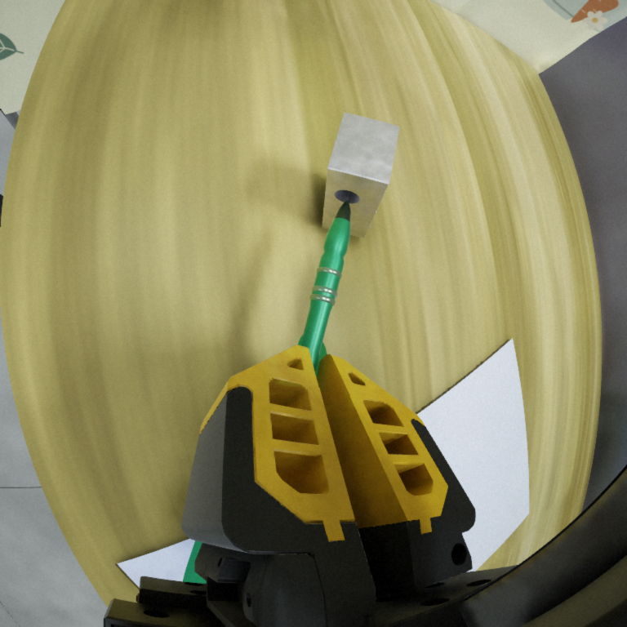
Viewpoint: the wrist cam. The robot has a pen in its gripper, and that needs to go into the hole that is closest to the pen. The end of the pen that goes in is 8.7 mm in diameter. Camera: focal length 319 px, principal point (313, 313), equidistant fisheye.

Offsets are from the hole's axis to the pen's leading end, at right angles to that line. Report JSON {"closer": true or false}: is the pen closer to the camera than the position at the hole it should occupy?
{"closer": true}
